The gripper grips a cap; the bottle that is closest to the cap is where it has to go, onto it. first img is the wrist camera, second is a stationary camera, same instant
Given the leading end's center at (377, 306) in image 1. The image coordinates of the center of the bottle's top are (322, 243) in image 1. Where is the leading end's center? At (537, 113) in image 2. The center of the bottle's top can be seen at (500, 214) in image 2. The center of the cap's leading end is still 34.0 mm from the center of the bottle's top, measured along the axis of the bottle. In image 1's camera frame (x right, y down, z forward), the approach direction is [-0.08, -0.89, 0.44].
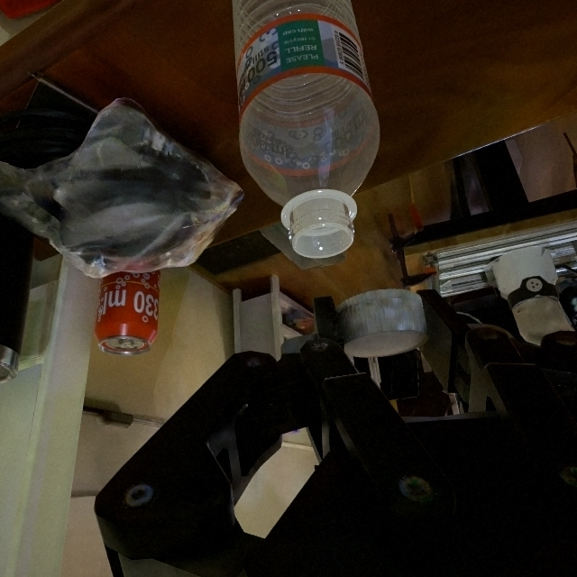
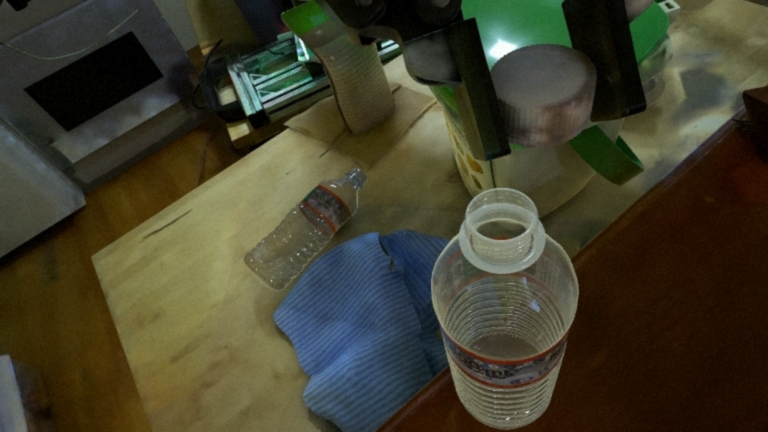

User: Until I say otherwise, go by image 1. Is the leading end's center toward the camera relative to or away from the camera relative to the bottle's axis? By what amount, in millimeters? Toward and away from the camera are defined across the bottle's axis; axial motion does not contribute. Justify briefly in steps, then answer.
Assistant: Image 1: leading end at (377, 306), bottle at (322, 243)
Image 2: leading end at (537, 113), bottle at (500, 214)
Let g be the gap along the axis, d the offset away from image 1's camera, and s the offset to the right in image 1
s ≈ 16.7 mm
In image 1 it looks 25.0 mm out along the axis: 0.85 g + 0.52 d - 0.03 s = 25.0
In image 2 it looks 31.4 mm out along the axis: 0.59 g - 0.71 d + 0.4 s = 31.4
Solving: g = 34.0 mm, d = -6.6 mm
So: Toward, 6.6 mm
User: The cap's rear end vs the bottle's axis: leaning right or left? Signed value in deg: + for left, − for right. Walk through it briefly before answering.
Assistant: Leading end at (377, 306)
10 mm back along its center line: (382, 332)
If it were straight, that would be at (382, 332)
The difference has a component of 0.1 px left
At about 2.93 px/mm, that's 0.1 / 2.93 = 0.0 mm
Its rear end leans asin(0.0 / 10) = 0° that way
So: 0
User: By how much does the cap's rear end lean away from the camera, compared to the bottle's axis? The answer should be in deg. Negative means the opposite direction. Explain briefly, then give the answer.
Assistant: Leading end at (377, 306)
10 mm back along its center line: (382, 332)
If it were straight, that would be at (382, 332)
The difference has a component of 0.1 px away from the camera
At about 0.96 px/mm, that's 0.1 / 0.96 = 0.1 mm
Its rear end leans asin(0.1 / 10) = 1° that way, so its leading end points toward the camera
So: +1
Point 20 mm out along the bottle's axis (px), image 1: (328, 286)
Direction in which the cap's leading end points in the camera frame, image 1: [-0.08, -0.90, 0.43]
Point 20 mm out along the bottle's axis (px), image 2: (500, 178)
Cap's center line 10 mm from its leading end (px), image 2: (539, 87)
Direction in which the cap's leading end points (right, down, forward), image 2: [0.21, 0.57, 0.79]
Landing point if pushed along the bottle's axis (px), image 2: (532, 183)
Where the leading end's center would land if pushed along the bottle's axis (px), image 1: (363, 226)
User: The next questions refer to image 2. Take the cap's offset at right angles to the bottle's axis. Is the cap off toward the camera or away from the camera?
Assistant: away from the camera
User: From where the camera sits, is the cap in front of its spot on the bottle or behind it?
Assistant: behind
